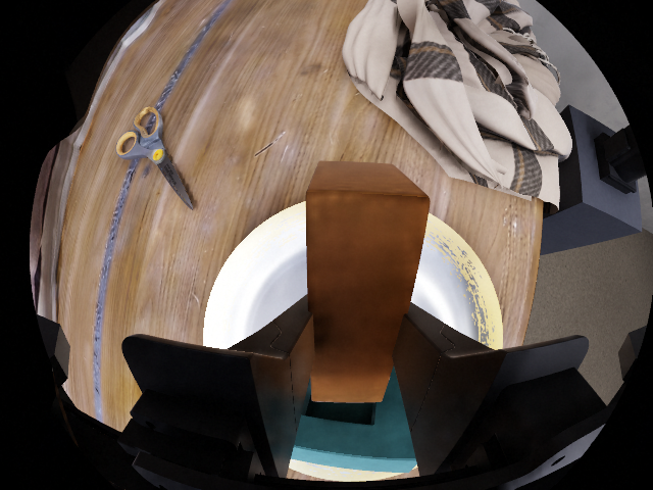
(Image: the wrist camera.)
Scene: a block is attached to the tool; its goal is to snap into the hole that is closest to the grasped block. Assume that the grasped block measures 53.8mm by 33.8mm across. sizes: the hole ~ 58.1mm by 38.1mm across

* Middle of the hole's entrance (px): (344, 377)
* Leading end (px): (346, 362)
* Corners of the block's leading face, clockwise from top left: (318, 327), (372, 328), (381, 403), (311, 402)
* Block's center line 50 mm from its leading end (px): (353, 289)
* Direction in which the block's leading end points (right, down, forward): [-0.02, 0.89, 0.45]
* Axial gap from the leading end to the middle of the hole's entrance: 12.5 mm
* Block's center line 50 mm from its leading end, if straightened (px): (353, 289)
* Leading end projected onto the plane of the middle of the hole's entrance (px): (344, 375)
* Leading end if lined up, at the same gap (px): (346, 364)
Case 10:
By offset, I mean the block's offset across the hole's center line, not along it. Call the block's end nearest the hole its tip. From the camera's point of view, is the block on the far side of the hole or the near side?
The far side
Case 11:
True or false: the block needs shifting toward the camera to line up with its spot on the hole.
True
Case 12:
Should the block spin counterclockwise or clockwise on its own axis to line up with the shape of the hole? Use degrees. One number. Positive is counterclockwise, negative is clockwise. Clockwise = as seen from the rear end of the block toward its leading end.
-8
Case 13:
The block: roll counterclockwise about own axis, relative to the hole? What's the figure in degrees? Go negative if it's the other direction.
8
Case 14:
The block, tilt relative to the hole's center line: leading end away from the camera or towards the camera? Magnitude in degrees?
0 deg
